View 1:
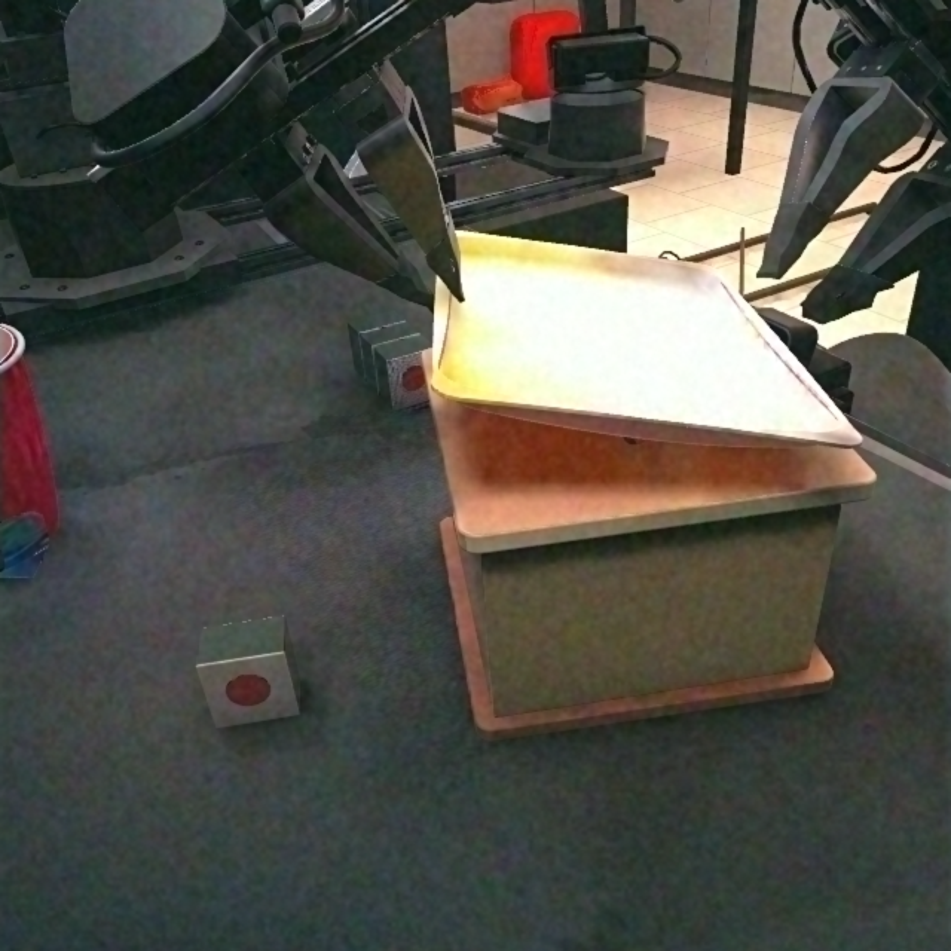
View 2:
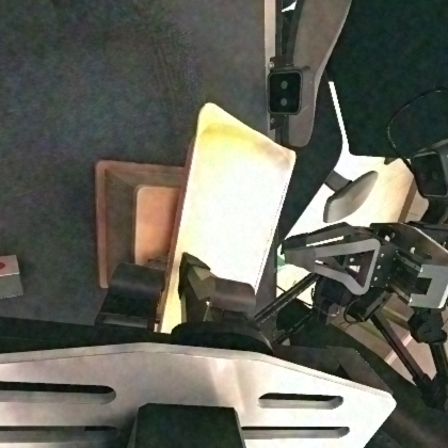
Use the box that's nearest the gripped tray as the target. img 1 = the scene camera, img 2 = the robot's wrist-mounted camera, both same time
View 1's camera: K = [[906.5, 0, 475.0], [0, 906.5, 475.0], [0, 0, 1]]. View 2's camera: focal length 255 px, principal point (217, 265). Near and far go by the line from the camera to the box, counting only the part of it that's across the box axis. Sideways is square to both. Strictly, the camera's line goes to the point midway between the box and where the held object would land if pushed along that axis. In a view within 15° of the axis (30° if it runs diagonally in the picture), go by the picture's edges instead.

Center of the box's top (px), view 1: (617, 404)
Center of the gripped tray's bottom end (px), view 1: (601, 339)
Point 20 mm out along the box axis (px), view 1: (618, 360)
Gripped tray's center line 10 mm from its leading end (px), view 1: (606, 316)
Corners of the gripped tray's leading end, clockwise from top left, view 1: (445, 256), (701, 290), (837, 465), (440, 418)
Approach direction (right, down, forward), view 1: [0.06, 0.83, 0.55]
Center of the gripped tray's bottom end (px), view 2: (221, 254)
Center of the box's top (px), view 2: (206, 264)
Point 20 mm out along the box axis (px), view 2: (219, 274)
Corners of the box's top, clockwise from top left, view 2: (137, 185), (275, 191), (243, 306), (131, 345)
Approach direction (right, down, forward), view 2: [-0.60, -0.45, 0.66]
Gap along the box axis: 19.8 mm
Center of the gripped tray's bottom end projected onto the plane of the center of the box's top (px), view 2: (209, 246)
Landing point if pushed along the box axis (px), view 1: (600, 381)
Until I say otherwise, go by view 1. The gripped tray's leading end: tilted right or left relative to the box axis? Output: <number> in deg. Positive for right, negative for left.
-10.9
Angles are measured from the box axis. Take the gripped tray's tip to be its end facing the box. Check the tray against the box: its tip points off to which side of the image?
Left
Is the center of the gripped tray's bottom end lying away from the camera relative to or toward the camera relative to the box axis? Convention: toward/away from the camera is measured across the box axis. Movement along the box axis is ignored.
Away
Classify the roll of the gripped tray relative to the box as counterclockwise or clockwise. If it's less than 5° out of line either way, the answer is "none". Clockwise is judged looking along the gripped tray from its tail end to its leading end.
Clockwise
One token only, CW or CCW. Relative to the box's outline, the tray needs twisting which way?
CCW
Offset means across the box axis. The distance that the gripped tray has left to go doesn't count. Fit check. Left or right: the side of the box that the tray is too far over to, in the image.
Left
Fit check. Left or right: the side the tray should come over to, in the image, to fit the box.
Right
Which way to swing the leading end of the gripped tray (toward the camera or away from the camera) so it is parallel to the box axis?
Away
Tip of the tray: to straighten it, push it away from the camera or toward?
Away
